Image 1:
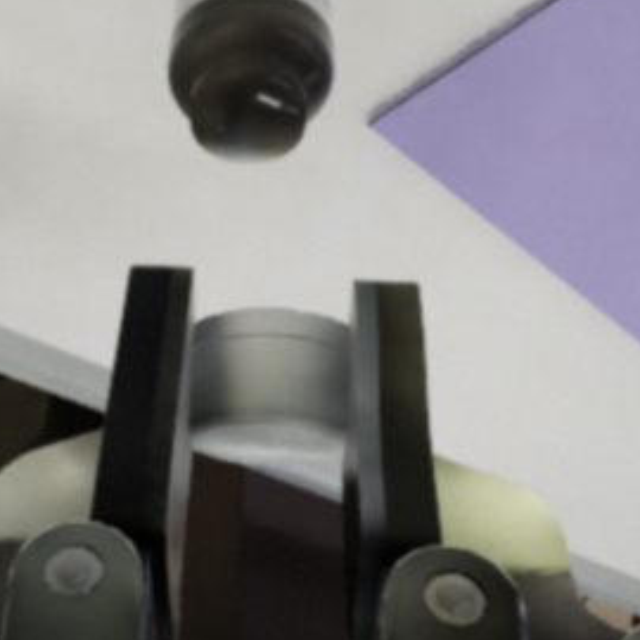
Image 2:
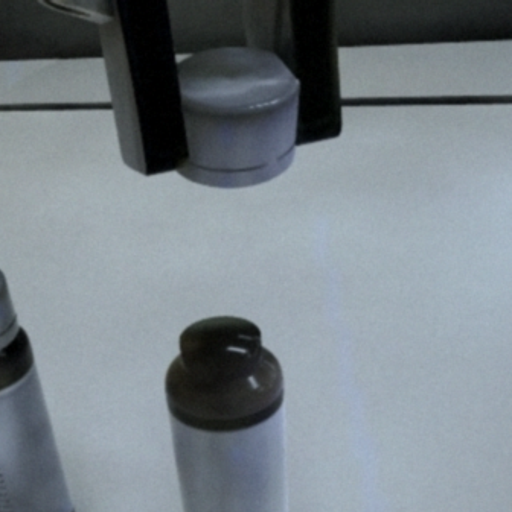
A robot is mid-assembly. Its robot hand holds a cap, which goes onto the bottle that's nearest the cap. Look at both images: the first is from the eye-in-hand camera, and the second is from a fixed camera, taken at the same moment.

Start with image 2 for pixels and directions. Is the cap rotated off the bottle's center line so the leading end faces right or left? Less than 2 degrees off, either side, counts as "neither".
left
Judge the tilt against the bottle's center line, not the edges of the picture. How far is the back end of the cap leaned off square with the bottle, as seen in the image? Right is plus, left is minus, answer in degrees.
3°
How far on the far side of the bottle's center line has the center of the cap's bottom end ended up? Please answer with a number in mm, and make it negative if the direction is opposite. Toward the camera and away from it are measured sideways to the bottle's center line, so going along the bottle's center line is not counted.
+1
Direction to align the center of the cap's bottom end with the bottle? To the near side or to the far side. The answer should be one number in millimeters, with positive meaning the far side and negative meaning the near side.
-1
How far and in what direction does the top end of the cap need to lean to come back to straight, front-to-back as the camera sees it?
14° away from the camera
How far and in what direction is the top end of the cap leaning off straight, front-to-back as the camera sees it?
14° toward the camera
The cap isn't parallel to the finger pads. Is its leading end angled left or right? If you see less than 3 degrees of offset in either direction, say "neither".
neither
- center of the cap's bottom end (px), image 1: (273, 339)
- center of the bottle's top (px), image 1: (247, 124)
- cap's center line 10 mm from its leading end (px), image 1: (270, 417)
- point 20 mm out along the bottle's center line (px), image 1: (241, 234)
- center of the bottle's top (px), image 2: (219, 337)
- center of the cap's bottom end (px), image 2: (231, 152)
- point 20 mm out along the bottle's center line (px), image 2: (211, 244)
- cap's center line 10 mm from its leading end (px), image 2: (231, 97)
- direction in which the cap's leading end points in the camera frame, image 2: [0.06, 0.66, 0.75]
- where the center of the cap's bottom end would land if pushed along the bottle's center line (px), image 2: (242, 333)
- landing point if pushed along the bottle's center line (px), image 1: (280, 127)
